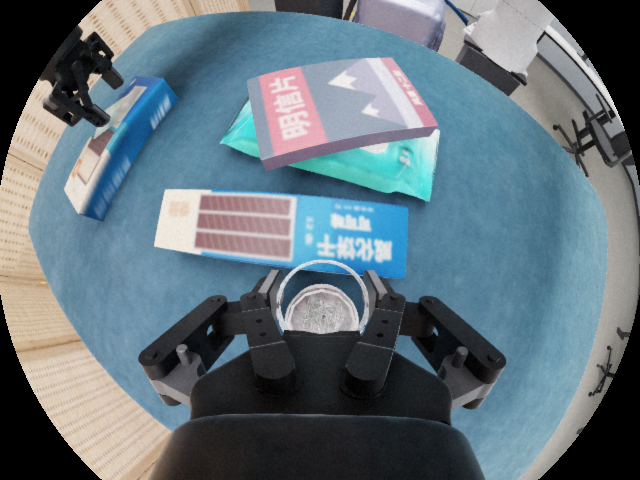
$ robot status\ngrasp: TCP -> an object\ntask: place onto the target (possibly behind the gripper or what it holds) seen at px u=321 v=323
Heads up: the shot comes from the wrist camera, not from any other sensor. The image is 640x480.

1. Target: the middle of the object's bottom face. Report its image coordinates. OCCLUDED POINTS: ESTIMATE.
(322, 304)
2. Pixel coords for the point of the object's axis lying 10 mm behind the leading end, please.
(322, 306)
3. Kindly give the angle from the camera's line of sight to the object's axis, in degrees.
6 deg
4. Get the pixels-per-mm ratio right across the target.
1.4
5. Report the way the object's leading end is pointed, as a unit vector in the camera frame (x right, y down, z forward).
[0.01, 0.19, 0.98]
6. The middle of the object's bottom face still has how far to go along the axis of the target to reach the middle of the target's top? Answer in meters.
Unclear from nearly end-on: about 0.0010 to 0.0190 m. A look from the side would settle it.
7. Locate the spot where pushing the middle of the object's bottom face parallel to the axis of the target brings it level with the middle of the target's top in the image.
(322, 302)
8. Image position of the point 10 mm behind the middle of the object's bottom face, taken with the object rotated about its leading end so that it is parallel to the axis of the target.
(322, 307)
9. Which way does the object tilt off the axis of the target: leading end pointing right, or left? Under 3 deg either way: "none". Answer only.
none
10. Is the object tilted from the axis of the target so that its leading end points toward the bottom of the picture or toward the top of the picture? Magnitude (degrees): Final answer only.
Down, 2 deg
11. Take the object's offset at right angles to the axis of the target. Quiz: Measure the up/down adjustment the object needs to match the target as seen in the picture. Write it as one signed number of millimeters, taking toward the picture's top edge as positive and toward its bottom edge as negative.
-16.2 mm
